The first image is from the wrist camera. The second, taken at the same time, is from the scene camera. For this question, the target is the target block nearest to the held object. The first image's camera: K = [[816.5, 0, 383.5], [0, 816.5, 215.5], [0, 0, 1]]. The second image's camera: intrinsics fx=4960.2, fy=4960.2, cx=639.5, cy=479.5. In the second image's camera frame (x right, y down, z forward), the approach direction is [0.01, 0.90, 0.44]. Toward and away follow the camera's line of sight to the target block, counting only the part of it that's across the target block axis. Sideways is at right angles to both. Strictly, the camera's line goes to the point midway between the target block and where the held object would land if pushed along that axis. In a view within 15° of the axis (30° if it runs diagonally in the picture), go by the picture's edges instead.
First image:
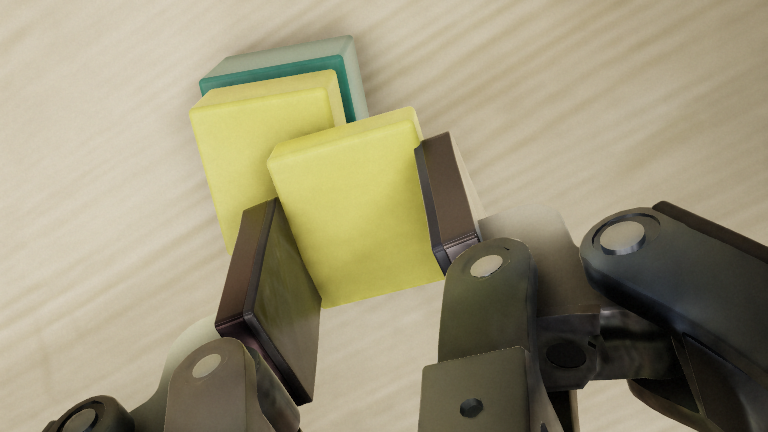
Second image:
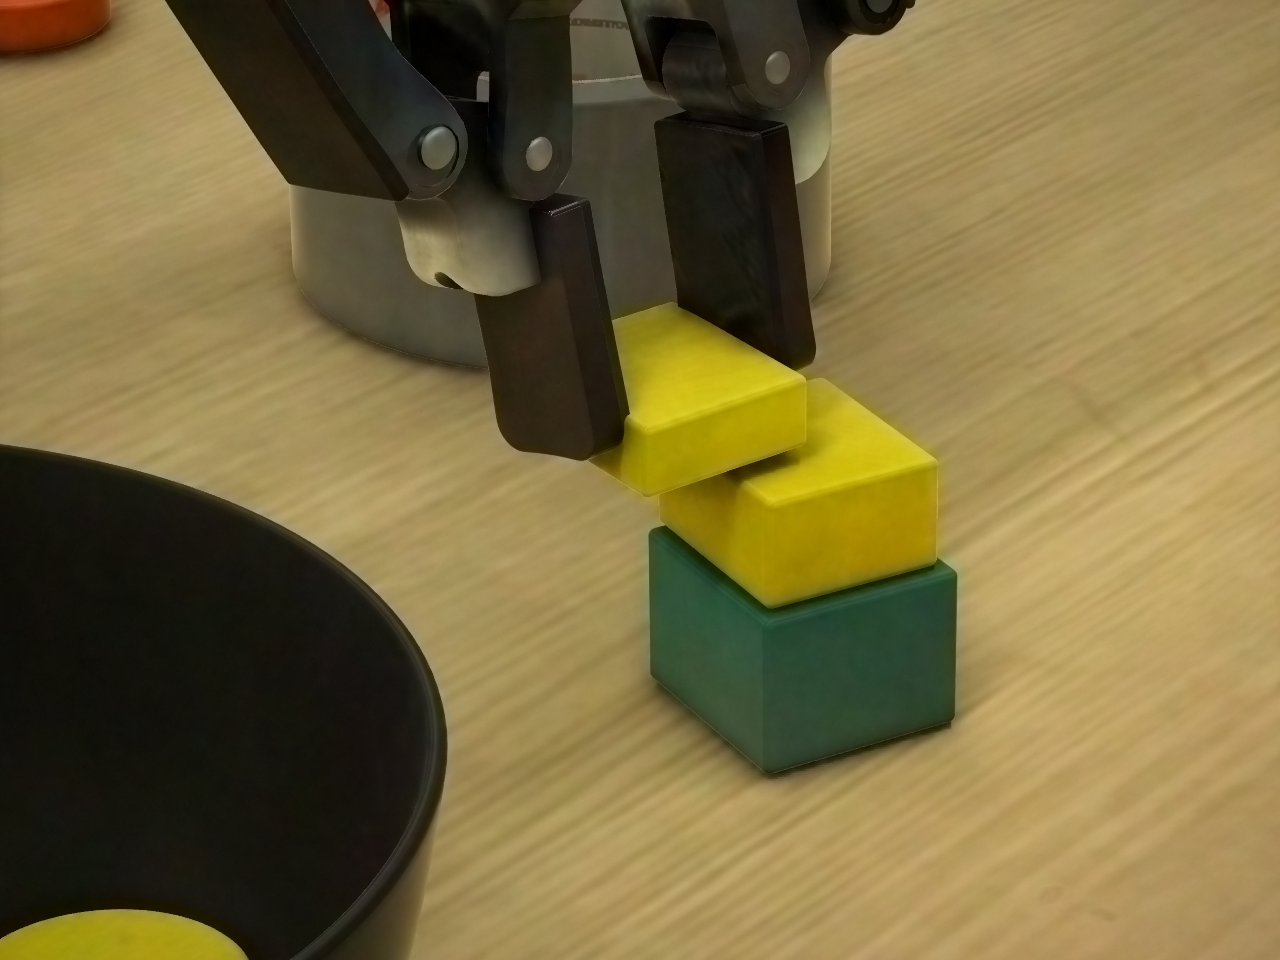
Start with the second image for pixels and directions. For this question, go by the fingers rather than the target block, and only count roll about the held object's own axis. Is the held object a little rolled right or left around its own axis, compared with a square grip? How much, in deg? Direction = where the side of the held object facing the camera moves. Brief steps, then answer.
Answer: Across its leading end, its midline runs from x=578, y=460 to x=741, y=406
Square in the fingers, that would run from x=584, y=463 to x=734, y=402
So it's rolled about 6° left
So: left, 6°
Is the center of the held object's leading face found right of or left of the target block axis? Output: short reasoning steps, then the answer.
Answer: Leading end at x=660, y=432, target block at x=796, y=437
Gap along the axis ≈ 2.2 mm
Pushed straight on, it lands at x=660, y=446
Its miss has a component of 135.8 px left
Scale that way ≈ 7.11 px/mm
Offset = 135.8 / 7.11 = 19.1 mm
So: left
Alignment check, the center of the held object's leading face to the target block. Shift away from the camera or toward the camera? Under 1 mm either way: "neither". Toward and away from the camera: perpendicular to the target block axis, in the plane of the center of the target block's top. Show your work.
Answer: The second image: leading end at x=660, y=432, target block at x=796, y=437
The first image: leading end at x=368, y=199, target block at x=274, y=176
Let g be the gap along the axis, d the offset away from the second image's camera, and s the offset to the right in the second image
s ≈ -19.1 mm
In the second image it looks 0.6 mm out along the axis: 0.9 g + 0.44 d + 0.01 s = 0.6
In the first image it looks -4.8 mm out along the axis: 0.39 g + 0.91 d + 0.16 s = -4.8
Solving: g = 2.3 mm, d = -2.9 mm
So: away
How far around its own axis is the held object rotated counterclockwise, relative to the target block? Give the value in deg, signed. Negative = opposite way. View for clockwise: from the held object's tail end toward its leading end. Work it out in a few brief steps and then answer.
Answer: Across its leading end, its midline runs from x=578, y=460 to x=741, y=406
Matched to the target block, that would run from x=572, y=455 to x=747, y=410
So it's rolled about 7° counterclockwise
So: 7
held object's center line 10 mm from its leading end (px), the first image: x=364, y=218
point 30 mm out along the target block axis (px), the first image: x=240, y=239
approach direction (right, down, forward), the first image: [0.06, -0.39, 0.92]
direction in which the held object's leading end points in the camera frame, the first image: [0.05, -0.38, 0.92]
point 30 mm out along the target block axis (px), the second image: x=796, y=241
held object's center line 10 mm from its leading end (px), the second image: x=659, y=368
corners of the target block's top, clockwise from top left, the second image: x=653, y=415, x=824, y=373, x=942, y=458, x=767, y=504
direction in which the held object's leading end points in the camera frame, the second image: [0.02, 0.89, 0.45]
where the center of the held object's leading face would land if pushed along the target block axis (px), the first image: x=369, y=195
